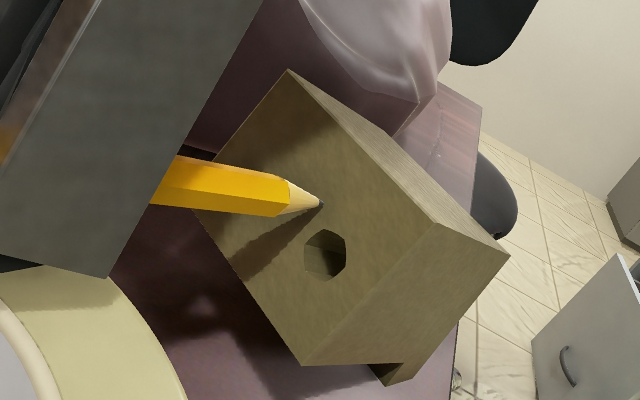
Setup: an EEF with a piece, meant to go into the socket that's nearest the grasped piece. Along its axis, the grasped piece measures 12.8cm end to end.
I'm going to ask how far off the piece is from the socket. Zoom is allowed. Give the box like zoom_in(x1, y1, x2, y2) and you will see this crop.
zoom_in(150, 90, 440, 380)
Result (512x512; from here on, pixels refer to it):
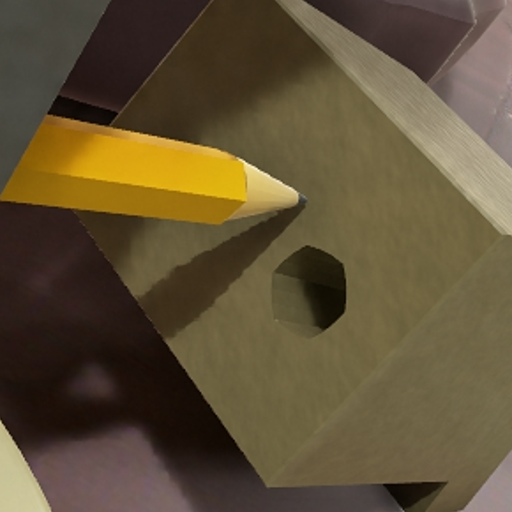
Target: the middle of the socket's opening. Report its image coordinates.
[308, 291]
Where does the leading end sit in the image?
[305, 200]
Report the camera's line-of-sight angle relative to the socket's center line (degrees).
32
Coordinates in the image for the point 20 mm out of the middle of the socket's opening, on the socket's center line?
[205, 267]
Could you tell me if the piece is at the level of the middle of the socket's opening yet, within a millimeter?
yes
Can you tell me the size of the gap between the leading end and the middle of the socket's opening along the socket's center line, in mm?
0.3
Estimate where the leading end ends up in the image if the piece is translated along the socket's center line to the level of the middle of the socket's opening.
[306, 200]
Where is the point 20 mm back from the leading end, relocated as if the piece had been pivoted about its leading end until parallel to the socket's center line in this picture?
[204, 163]
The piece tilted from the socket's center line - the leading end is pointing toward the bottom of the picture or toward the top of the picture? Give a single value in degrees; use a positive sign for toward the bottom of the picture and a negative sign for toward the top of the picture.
-6
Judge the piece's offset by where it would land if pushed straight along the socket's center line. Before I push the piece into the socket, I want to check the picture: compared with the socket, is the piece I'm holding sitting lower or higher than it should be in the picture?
higher
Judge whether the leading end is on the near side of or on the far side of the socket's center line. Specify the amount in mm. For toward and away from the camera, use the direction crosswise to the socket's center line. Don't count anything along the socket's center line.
3.8 mm to the far side
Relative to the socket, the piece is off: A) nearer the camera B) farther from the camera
B
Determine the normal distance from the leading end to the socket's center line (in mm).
10.6
